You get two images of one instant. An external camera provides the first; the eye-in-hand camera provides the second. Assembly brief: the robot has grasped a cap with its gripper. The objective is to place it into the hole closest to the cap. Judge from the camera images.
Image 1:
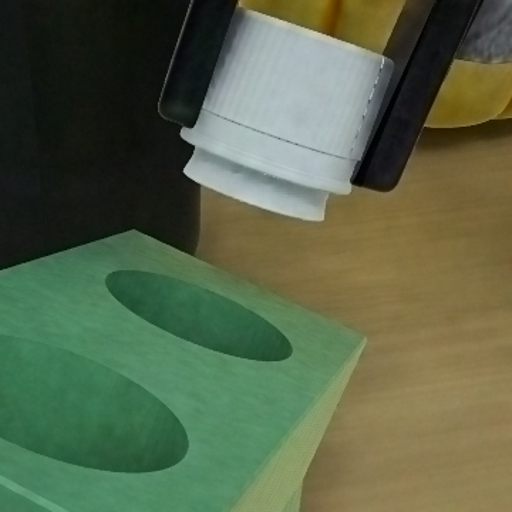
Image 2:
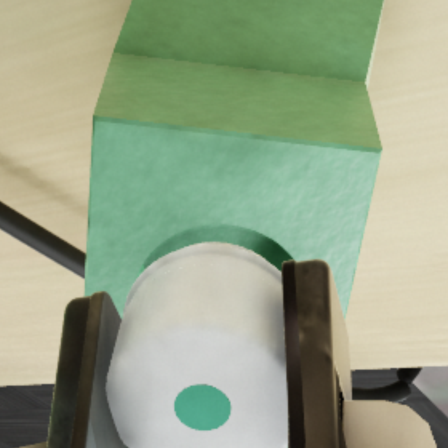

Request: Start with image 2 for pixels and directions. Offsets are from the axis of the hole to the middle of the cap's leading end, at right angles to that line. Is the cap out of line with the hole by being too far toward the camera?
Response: Yes

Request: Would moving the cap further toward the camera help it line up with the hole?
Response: No

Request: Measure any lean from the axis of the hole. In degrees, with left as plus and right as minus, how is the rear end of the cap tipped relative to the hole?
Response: +3°

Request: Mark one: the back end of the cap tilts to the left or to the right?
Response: left

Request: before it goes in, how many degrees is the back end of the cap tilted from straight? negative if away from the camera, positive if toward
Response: +2°

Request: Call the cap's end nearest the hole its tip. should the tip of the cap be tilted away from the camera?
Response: no
